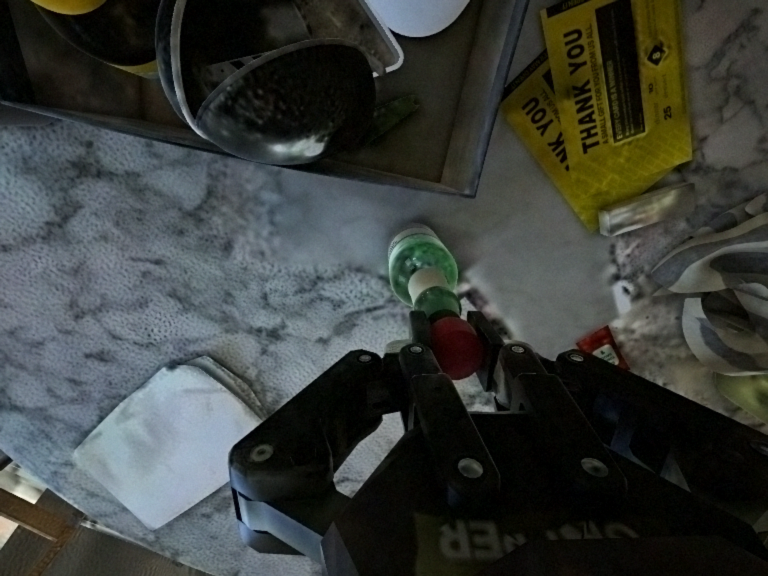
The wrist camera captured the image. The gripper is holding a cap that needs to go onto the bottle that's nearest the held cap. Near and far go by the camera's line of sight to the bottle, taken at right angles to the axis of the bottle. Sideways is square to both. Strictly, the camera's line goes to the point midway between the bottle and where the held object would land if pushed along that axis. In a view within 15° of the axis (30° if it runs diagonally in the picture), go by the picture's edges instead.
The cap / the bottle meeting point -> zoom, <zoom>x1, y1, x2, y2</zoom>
<zoom>400, 300, 500, 400</zoom>
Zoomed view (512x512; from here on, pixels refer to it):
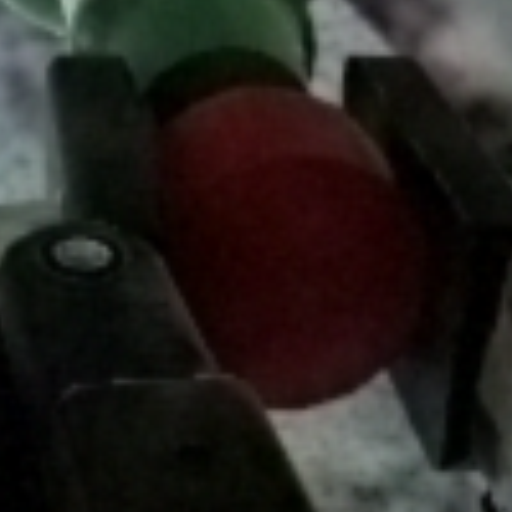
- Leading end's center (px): (255, 204)
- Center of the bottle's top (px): (223, 133)
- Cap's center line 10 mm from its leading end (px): (276, 259)
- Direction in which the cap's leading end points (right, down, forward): [0.00, -0.32, 0.95]
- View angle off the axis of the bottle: 27°
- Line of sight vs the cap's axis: 29°
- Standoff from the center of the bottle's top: 0.0115 m
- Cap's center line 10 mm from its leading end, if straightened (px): (277, 260)
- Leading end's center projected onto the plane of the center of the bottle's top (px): (233, 147)

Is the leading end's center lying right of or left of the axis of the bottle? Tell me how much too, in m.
Right, 0.0003 m

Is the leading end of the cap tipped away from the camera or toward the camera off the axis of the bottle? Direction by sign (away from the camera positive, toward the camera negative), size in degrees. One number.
1

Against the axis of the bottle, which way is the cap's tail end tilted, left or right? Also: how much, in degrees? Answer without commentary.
0°

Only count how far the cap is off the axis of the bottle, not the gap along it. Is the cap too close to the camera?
No.

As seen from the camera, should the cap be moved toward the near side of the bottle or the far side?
near
